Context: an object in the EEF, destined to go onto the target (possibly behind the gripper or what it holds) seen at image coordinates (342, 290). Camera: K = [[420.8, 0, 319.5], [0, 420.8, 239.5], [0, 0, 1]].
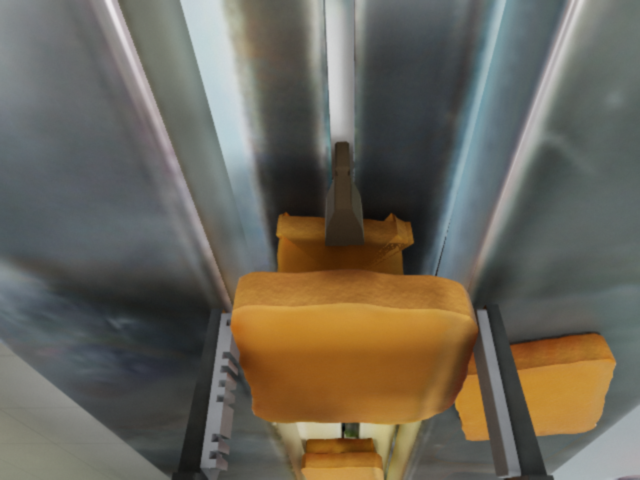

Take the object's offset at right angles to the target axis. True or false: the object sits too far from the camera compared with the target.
False
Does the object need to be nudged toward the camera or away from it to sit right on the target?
Away from it
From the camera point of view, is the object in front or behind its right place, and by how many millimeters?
In front, 22 mm
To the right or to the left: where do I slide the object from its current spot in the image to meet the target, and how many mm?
To the left, 3 mm
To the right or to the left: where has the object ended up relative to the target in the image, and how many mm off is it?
To the right, 3 mm
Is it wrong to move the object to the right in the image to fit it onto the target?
Yes
